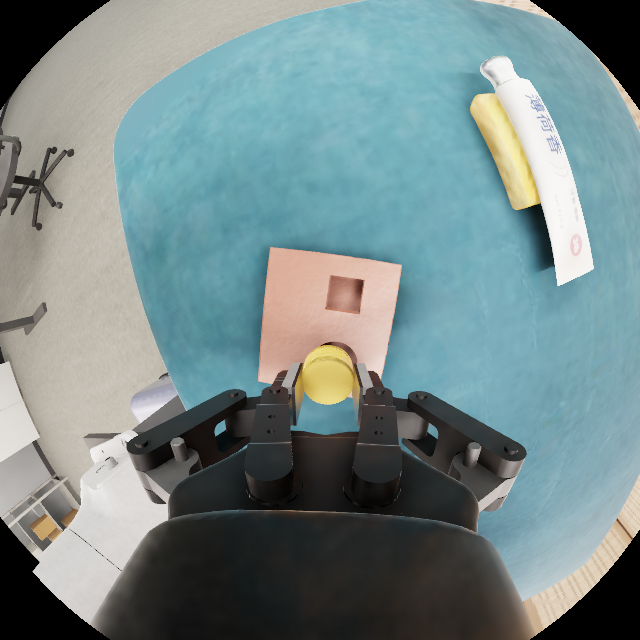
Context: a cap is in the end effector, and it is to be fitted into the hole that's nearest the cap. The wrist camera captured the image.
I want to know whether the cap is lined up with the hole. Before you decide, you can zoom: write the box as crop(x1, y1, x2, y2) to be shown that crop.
crop(290, 300, 390, 400)
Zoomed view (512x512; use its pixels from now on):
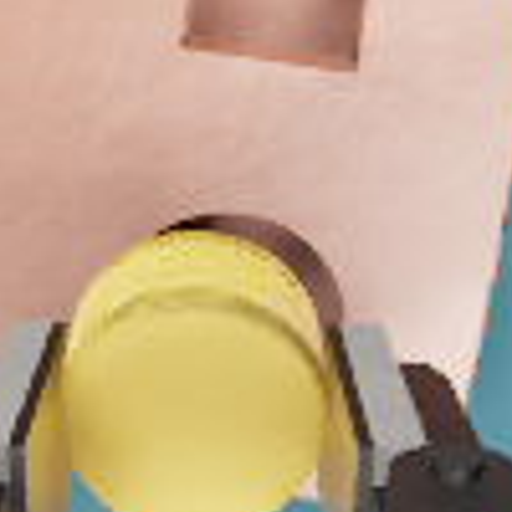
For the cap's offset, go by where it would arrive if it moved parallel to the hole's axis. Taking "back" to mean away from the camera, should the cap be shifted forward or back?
back
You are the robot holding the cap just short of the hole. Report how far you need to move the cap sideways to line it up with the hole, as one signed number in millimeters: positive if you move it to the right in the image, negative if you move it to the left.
+3.3 mm
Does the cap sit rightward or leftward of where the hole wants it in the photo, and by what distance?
Leftward, 3.3 mm
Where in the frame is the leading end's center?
(195, 350)
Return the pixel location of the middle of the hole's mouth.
(226, 328)
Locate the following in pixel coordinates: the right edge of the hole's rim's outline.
(344, 349)
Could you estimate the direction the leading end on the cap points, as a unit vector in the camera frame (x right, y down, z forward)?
[0.04, -0.21, 0.98]
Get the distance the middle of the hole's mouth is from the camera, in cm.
17.9 cm
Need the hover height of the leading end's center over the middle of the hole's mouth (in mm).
14.4 mm
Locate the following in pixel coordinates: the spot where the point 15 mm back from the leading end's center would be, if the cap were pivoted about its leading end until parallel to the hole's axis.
(184, 398)
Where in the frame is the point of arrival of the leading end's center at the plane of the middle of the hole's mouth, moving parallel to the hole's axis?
(204, 312)
